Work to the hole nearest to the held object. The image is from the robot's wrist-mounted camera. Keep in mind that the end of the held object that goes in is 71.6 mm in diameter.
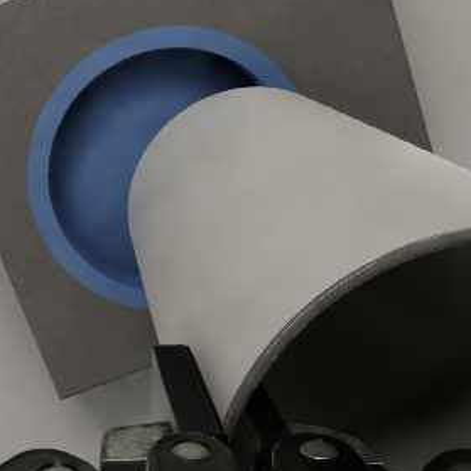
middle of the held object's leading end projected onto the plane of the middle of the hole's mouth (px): (234, 193)
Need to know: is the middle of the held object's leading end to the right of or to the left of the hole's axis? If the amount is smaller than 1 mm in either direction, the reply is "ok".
right
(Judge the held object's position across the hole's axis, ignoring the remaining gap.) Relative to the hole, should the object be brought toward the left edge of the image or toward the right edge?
It should be brought toward the left edge.
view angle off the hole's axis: 16.7°
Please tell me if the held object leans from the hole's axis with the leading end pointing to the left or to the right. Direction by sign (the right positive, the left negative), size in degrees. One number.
-1.2
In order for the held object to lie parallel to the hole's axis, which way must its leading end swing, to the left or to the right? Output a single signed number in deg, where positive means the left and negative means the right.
-1.2
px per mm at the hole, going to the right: 3.3
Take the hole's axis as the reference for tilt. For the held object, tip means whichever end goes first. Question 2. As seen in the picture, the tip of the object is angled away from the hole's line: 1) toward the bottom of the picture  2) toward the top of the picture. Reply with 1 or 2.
2
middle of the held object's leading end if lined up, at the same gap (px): (181, 183)
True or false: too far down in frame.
True
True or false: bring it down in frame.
False
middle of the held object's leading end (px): (245, 203)
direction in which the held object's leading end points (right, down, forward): [-0.08, -0.34, 0.94]
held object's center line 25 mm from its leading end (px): (271, 235)
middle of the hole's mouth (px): (173, 174)
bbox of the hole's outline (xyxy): [48, 48, 296, 291]
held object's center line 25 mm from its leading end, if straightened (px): (270, 227)
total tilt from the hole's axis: 5.2°
